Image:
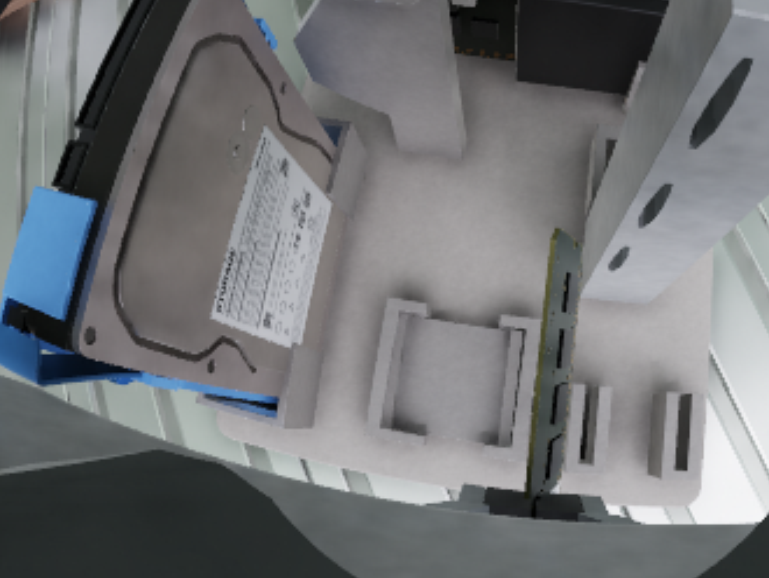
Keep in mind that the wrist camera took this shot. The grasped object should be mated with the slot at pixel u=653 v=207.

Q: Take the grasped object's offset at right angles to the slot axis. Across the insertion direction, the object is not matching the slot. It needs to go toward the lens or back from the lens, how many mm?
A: Back from the lens, 6.6 mm.

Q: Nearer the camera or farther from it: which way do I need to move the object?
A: Farther from it.

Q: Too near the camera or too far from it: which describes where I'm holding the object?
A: Too near the camera.

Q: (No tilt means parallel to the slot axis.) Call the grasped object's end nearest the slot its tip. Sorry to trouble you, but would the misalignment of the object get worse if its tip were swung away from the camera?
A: No

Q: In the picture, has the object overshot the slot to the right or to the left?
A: It has overshot to the left.
